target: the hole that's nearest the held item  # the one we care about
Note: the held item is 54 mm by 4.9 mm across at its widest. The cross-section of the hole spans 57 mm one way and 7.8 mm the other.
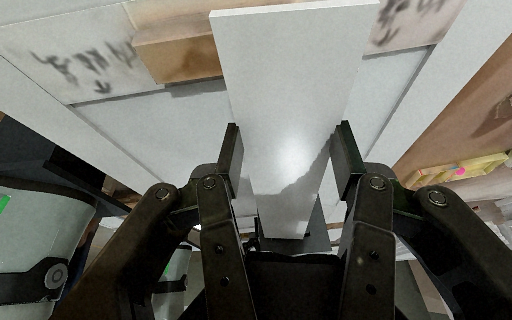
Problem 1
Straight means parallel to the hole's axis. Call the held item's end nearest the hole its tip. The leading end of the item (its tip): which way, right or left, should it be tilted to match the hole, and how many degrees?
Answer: Right, 2°
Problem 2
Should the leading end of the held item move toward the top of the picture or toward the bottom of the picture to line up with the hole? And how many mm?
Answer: up, 2.7 mm
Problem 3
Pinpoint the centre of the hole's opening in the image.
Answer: (290, 235)
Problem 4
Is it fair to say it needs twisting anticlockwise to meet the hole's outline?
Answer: Yes
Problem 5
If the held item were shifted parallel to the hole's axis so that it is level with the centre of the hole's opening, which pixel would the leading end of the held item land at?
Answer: (283, 237)
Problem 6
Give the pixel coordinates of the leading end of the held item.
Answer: (283, 236)
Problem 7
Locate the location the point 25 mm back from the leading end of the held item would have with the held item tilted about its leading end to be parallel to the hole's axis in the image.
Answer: (283, 233)
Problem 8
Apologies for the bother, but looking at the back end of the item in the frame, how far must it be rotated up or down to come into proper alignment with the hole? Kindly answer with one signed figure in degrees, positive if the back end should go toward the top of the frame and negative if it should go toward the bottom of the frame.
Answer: -4°
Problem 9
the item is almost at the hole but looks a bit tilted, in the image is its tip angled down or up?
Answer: its tip is angled down.
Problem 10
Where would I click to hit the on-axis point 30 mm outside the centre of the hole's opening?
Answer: (290, 231)
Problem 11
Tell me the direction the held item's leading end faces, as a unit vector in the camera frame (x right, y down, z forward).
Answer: [0.10, 0.55, 0.83]
